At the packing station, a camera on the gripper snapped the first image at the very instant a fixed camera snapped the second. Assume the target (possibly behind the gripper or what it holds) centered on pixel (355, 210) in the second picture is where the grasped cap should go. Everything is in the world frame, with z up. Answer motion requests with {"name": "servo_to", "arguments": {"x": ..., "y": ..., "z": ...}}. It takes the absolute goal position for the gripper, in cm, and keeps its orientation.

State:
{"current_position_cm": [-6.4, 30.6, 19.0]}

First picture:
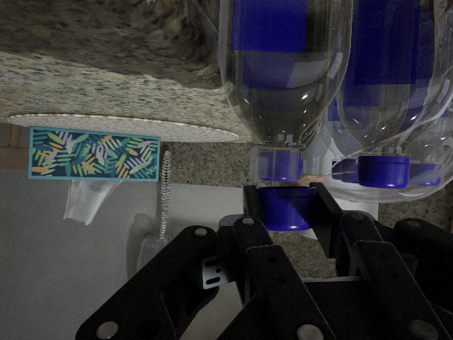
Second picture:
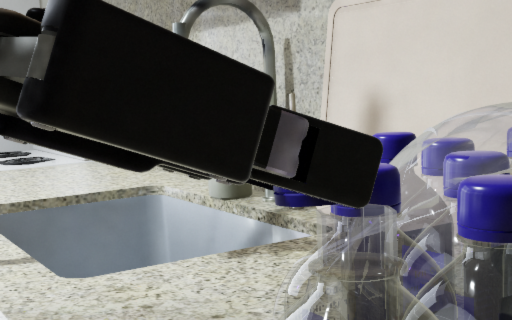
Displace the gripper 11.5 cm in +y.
{"name": "servo_to", "arguments": {"x": -6.4, "y": 42.1, "z": 19.0}}
